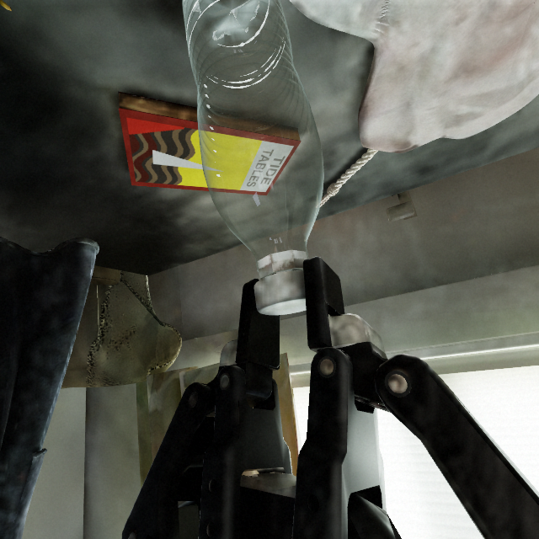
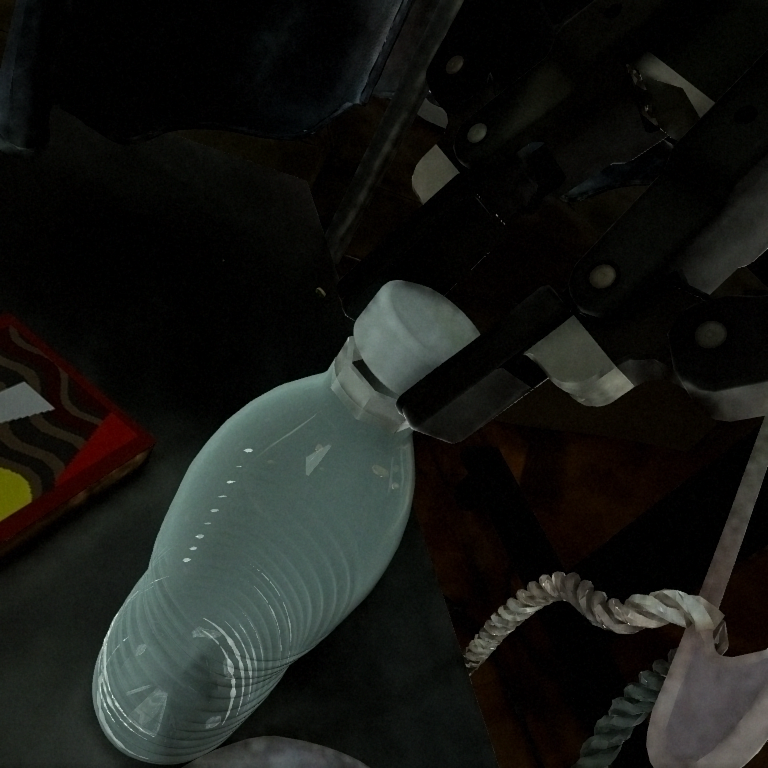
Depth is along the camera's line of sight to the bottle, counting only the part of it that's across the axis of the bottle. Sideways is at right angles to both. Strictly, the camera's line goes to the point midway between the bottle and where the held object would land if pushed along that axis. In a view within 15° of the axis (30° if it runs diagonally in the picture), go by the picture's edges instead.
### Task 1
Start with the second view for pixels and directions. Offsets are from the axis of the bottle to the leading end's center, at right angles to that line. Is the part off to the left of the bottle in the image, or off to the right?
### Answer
It's off to the right.
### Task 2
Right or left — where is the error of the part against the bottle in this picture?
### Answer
Right
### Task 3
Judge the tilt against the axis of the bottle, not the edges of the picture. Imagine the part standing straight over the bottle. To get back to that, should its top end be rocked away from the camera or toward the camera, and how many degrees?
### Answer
Toward the camera, 3 degrees.
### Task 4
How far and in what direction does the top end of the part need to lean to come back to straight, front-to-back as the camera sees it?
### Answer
3° toward the camera
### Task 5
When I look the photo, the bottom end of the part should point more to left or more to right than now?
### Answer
right
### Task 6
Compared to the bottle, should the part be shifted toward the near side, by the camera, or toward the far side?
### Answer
Toward the near side, 0.9 mm.
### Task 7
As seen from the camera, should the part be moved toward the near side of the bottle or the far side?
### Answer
near
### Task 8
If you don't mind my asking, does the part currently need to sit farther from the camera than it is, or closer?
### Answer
closer
